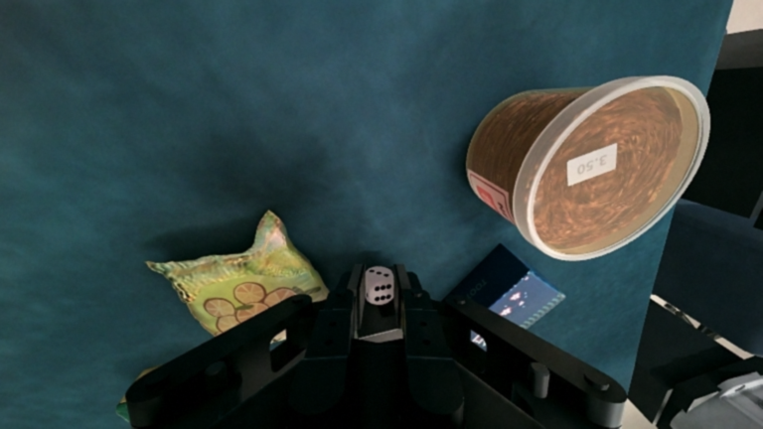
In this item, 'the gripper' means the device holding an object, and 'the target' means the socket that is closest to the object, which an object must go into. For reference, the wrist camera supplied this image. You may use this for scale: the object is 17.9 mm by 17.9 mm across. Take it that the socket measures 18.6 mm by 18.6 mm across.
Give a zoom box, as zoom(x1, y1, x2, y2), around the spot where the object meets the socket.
zoom(330, 230, 440, 340)
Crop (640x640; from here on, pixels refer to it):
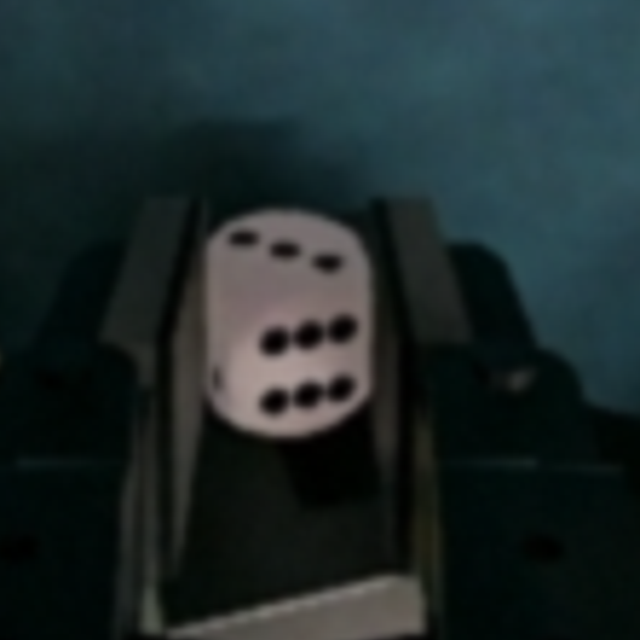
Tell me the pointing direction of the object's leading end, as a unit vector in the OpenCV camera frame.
[-0.01, 0.95, 0.30]
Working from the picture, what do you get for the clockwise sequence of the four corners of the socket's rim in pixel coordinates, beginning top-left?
(258, 386), (406, 355), (463, 476), (301, 513)
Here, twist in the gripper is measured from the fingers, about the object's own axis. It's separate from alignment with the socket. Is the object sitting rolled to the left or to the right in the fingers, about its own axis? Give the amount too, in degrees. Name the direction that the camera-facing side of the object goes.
18° right
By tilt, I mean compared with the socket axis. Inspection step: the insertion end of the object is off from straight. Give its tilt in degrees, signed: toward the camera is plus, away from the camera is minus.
9°
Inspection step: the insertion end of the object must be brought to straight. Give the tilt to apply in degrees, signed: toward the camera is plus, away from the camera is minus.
-9°
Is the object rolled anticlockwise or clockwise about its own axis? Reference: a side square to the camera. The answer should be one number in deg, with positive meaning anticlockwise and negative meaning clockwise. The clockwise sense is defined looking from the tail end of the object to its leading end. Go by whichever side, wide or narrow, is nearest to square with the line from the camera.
+17
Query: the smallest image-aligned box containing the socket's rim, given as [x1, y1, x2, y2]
[258, 355, 463, 513]
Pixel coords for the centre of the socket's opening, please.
(357, 429)
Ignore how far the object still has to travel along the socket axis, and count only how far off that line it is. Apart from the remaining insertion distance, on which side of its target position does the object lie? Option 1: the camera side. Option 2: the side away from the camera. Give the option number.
2
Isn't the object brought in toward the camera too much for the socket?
No
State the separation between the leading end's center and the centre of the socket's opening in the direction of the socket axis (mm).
3
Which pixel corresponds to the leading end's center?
(283, 386)
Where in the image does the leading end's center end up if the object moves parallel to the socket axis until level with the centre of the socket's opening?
(283, 405)
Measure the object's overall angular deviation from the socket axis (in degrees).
9
